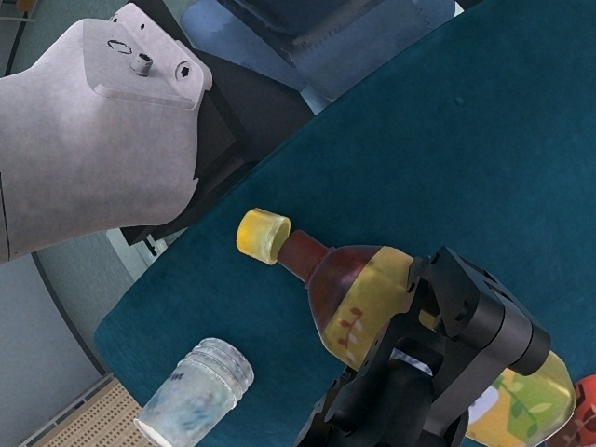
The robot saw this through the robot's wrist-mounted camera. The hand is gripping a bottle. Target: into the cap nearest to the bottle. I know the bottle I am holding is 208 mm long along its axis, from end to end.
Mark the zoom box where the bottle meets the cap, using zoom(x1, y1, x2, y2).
zoom(220, 140, 440, 360)
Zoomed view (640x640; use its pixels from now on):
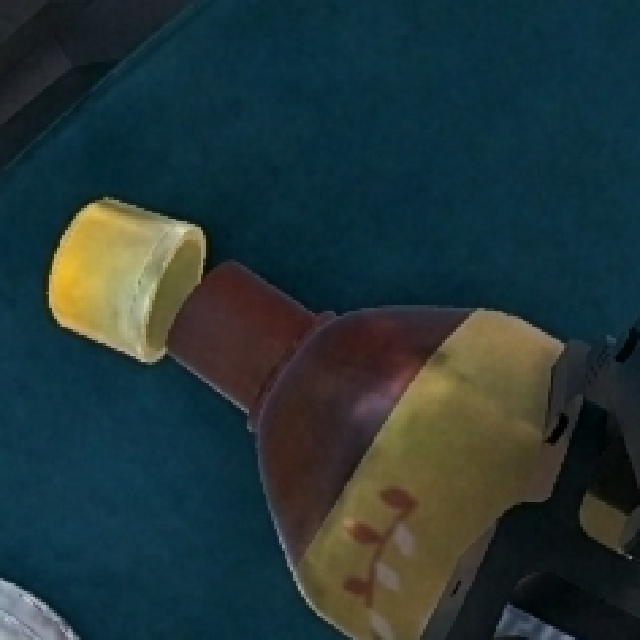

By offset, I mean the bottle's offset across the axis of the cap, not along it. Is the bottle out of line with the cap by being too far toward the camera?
No

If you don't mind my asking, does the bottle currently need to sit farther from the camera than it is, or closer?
closer

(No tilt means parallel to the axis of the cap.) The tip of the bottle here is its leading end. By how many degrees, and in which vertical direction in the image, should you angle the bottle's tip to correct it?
14° down

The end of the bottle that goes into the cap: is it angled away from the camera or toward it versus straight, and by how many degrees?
Away from the camera, 6°

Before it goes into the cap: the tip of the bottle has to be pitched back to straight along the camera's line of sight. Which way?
Toward the lens

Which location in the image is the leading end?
(203, 308)

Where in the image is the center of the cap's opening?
(175, 295)

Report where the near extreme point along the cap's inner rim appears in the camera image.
(157, 288)

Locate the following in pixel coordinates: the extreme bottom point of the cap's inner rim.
(154, 352)

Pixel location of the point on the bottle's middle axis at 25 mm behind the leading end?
(297, 372)

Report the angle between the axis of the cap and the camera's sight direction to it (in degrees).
73

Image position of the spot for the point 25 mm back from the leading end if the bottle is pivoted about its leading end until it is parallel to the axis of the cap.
(312, 347)

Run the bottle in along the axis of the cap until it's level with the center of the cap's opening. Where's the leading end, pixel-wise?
(178, 299)
